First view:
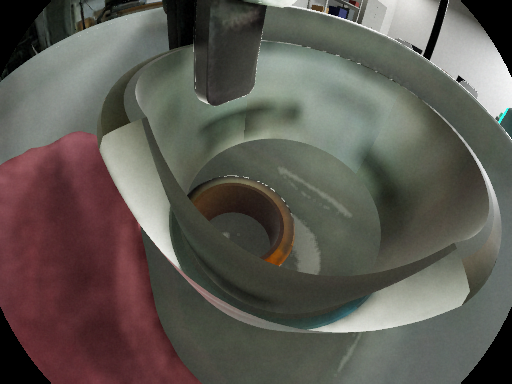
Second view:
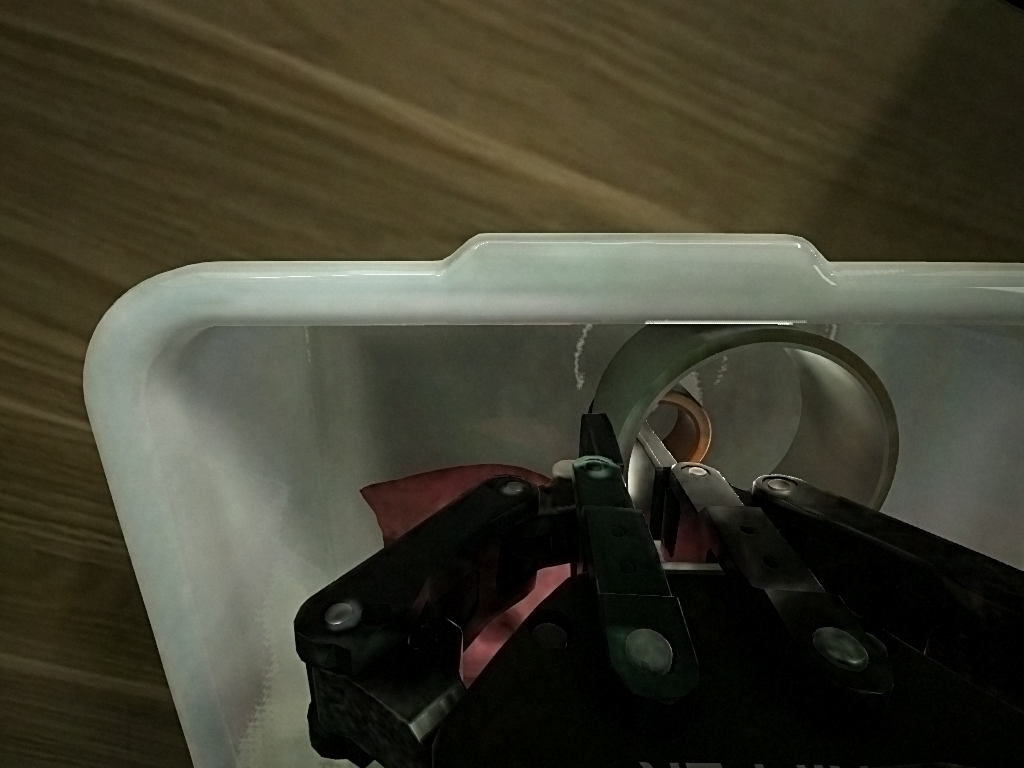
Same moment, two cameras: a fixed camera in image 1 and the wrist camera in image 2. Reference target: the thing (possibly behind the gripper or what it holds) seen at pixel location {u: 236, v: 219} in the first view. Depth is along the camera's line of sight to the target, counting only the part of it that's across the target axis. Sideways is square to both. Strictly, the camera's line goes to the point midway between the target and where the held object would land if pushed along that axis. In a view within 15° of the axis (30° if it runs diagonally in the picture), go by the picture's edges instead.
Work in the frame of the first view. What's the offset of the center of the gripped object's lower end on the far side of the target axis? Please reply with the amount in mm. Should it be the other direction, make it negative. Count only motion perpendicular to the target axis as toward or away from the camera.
7.7

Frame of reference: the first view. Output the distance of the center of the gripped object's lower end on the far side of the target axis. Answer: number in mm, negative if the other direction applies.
7.7

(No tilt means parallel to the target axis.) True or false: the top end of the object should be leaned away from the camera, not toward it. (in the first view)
False

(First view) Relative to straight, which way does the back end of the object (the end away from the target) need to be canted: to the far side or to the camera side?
Camera side

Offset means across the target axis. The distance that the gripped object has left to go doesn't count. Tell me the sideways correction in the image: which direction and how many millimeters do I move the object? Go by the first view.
Left, 18.5 mm
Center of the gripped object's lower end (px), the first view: (293, 201)
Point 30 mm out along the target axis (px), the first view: (238, 164)
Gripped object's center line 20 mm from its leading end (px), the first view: (310, 159)
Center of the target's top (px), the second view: (654, 439)
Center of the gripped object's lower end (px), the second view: (701, 417)
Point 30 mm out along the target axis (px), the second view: (678, 477)
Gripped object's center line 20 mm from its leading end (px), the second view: (721, 438)
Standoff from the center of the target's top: 10.2 mm
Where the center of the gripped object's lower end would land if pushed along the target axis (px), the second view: (692, 406)
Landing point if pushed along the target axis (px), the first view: (286, 215)
